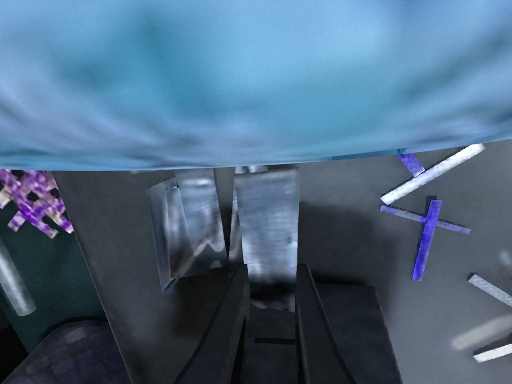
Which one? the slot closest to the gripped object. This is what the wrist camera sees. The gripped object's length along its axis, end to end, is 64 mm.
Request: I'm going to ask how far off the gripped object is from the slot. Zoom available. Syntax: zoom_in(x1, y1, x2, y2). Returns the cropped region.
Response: zoom_in(90, 94, 380, 384)
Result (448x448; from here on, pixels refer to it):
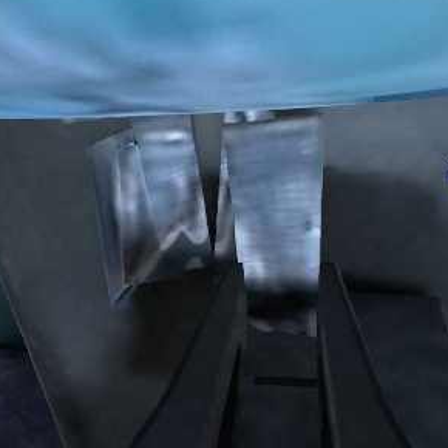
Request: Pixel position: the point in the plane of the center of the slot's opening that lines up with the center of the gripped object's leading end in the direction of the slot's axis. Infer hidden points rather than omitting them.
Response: [283, 388]
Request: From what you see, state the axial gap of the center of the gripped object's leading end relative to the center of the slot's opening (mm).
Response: 18
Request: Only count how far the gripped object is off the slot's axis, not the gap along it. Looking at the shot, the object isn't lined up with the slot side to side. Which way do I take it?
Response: Right
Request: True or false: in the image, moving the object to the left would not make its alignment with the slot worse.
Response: False
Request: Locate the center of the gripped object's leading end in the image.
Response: [282, 333]
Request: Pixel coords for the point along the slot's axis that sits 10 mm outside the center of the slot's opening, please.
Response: [288, 352]
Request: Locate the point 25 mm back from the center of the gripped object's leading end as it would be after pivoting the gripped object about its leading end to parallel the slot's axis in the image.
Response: [279, 243]
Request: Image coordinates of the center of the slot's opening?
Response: [289, 381]
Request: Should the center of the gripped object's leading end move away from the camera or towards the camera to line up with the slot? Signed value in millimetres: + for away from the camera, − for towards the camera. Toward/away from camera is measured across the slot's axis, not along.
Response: 2
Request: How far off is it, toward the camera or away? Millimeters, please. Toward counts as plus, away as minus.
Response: +2 mm
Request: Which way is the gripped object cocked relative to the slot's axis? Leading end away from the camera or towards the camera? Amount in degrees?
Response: 16° away
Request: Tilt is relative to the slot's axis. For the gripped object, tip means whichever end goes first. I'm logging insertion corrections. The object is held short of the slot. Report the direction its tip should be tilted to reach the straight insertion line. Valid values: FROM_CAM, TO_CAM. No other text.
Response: TO_CAM
